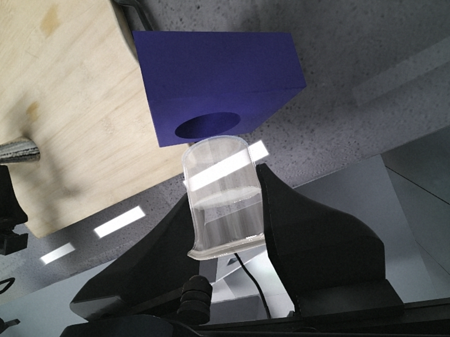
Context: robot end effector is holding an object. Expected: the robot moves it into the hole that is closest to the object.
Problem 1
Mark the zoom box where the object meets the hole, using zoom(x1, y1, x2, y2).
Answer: zoom(120, 30, 350, 260)
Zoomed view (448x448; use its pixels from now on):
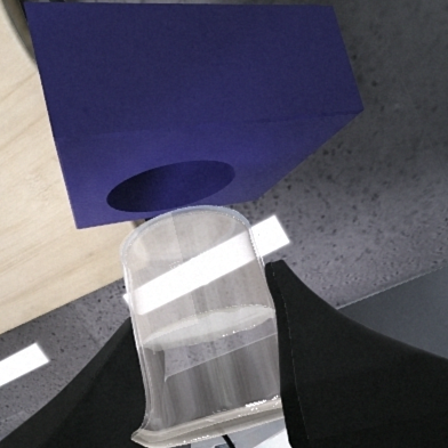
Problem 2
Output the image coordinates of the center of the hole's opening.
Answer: [172, 189]
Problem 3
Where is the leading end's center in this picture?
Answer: [184, 234]
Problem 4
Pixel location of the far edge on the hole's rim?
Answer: [176, 207]
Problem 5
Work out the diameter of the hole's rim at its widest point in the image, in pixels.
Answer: 132
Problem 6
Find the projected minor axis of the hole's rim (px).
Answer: 43
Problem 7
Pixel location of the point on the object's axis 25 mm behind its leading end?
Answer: [202, 304]
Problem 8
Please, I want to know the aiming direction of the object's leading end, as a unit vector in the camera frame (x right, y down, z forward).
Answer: [-0.24, -0.91, 0.33]
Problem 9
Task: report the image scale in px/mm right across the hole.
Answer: 2.9
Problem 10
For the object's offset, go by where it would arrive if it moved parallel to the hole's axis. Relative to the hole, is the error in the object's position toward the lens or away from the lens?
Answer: Toward the lens
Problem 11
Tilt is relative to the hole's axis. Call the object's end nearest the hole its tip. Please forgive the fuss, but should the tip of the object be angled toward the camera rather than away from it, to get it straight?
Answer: Yes
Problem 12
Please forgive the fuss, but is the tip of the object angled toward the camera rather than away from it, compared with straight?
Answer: No
